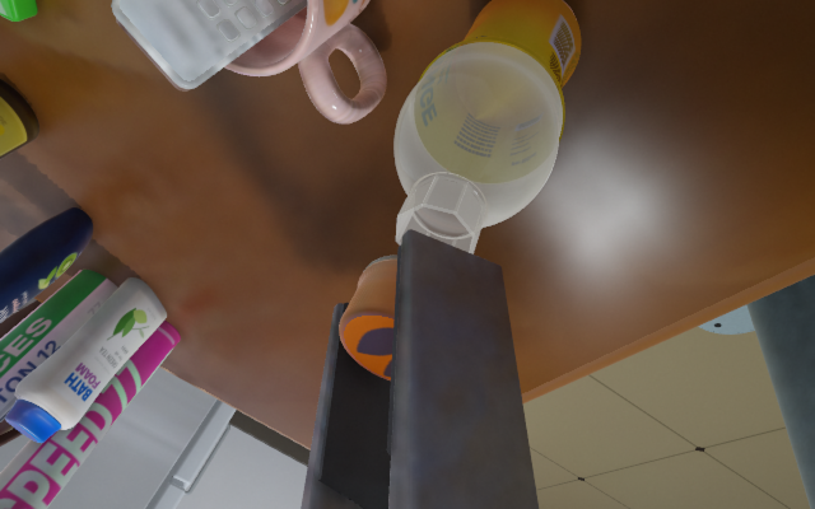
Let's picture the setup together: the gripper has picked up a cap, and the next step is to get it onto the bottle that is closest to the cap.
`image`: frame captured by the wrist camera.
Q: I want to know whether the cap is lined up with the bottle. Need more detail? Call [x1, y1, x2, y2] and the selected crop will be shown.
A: [300, 170, 530, 400]
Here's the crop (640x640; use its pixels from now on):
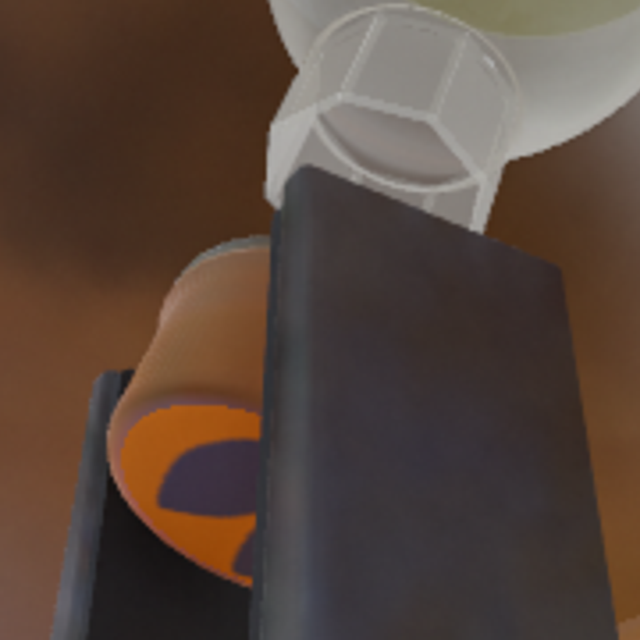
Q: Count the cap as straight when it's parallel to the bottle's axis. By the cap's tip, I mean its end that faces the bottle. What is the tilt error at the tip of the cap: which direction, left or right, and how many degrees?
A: Right, 2.6°
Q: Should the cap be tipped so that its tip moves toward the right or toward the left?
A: Its tip should move toward the left.
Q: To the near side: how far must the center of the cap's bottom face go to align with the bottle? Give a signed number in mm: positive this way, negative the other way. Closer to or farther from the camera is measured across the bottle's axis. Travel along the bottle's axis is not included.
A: 2.0
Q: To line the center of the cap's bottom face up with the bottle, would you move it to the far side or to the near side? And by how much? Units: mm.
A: near side, 2.0 mm
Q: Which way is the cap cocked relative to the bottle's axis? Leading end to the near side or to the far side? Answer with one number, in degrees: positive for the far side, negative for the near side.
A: 0.4
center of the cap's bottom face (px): [319, 357]
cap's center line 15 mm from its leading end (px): [269, 465]
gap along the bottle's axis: 24.8 mm
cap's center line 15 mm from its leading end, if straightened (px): [275, 468]
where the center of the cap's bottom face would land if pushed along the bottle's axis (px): [377, 205]
